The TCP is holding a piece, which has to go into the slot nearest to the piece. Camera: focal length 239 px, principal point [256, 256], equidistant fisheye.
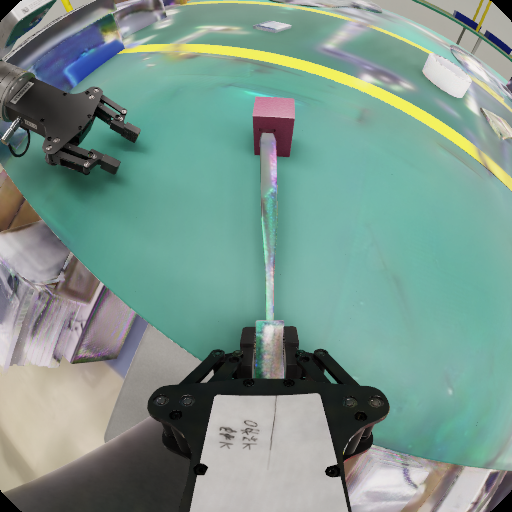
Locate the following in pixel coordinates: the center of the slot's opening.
[266, 130]
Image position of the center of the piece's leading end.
[267, 133]
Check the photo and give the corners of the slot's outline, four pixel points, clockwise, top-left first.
[258, 128], [275, 129], [275, 132], [258, 131]
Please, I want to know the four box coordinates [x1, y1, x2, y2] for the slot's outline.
[258, 128, 275, 132]
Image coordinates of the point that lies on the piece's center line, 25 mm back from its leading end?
[268, 157]
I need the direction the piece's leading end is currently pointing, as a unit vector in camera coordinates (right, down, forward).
[0.01, -0.97, 0.24]
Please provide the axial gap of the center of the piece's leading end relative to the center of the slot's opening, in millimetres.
6.7
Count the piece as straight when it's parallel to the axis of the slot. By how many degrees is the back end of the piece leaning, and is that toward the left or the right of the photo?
4.5°, toward the right.
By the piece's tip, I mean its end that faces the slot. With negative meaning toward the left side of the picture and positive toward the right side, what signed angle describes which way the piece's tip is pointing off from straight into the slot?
-4.5°
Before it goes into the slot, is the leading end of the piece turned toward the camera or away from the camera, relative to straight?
toward
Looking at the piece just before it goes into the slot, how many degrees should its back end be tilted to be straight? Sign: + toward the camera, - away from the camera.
+4.4°
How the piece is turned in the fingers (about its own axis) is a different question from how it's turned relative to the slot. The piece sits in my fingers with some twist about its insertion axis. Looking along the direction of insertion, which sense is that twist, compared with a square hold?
Clockwise
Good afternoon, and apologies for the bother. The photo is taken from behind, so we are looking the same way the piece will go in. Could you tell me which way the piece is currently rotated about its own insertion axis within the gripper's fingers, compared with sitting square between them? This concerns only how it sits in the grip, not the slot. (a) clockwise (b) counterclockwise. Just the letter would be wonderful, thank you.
a
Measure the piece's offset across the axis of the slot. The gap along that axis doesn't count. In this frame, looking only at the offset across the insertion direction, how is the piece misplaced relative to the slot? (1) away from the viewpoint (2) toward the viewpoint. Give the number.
2
